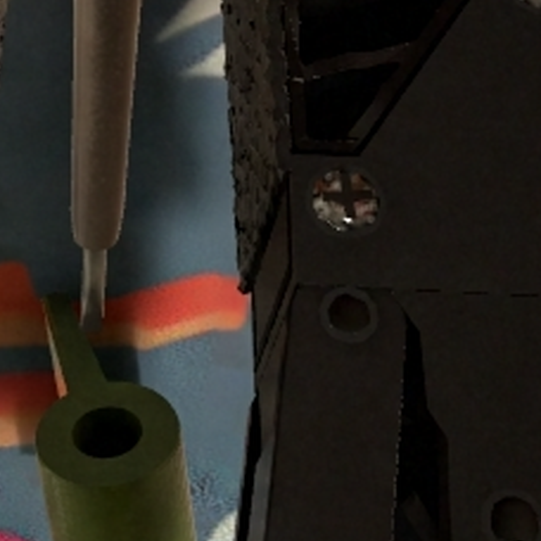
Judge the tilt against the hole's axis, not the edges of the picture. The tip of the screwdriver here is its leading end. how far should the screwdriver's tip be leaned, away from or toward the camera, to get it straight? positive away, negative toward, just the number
-3°
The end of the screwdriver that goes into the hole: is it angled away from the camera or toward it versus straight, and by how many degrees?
Away from the camera, 3°
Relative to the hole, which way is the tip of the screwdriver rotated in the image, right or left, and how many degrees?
Left, 9 degrees
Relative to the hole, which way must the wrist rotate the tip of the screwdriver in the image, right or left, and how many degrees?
Right, 9 degrees
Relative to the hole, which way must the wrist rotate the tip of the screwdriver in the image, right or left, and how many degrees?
Right, 9 degrees
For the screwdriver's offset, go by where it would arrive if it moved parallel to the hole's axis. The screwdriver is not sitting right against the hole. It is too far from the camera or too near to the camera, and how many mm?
Too near to the camera, by 1.8 mm.
